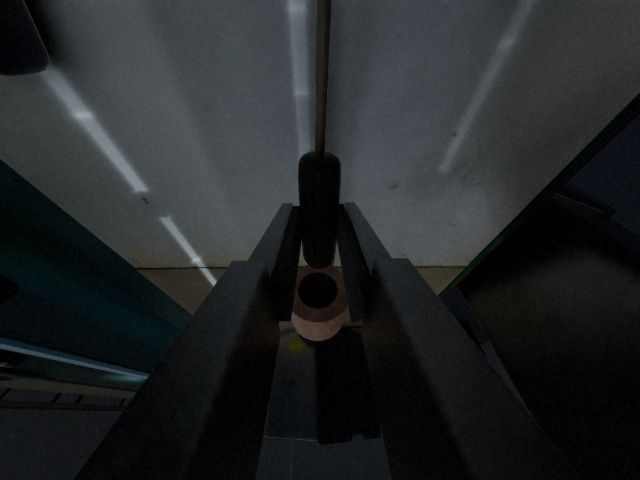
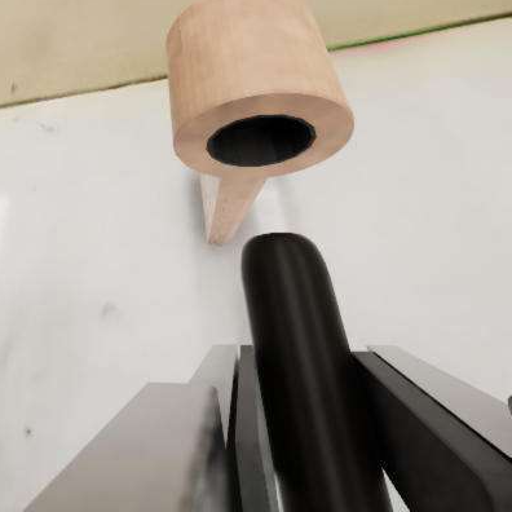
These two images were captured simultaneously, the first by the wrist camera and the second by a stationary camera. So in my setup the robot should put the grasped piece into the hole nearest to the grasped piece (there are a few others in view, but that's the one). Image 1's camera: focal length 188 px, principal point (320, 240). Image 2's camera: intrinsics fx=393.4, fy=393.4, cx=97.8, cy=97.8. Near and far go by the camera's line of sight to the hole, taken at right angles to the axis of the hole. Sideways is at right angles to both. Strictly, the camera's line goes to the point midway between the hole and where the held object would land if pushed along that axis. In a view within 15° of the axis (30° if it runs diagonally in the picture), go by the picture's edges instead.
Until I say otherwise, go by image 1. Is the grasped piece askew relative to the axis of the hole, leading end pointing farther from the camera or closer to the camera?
Farther
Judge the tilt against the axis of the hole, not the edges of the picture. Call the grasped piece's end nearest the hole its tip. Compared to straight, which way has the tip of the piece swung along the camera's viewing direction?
Away from the camera
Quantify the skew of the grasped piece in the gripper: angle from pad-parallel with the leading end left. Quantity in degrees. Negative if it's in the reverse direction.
+1
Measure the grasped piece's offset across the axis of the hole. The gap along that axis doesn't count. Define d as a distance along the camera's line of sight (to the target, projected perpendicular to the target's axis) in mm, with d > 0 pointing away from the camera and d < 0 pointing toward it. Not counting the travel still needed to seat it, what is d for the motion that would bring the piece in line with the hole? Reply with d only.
-6.7
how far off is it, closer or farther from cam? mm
farther, 6.7 mm
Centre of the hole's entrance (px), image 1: (317, 289)
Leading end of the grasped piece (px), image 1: (318, 259)
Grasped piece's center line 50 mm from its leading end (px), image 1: (319, 167)
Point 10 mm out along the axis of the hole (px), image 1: (317, 279)
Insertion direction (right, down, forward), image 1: [-0.01, 0.68, 0.73]
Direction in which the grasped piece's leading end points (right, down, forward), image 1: [-0.01, 0.66, 0.75]
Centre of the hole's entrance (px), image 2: (259, 143)
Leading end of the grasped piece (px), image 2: (275, 239)
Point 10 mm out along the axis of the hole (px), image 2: (269, 186)
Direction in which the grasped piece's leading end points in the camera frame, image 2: [0.06, -0.78, 0.62]
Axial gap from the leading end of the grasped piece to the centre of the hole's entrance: 18.5 mm
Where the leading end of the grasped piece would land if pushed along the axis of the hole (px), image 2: (257, 157)
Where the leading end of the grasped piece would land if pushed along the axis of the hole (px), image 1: (318, 278)
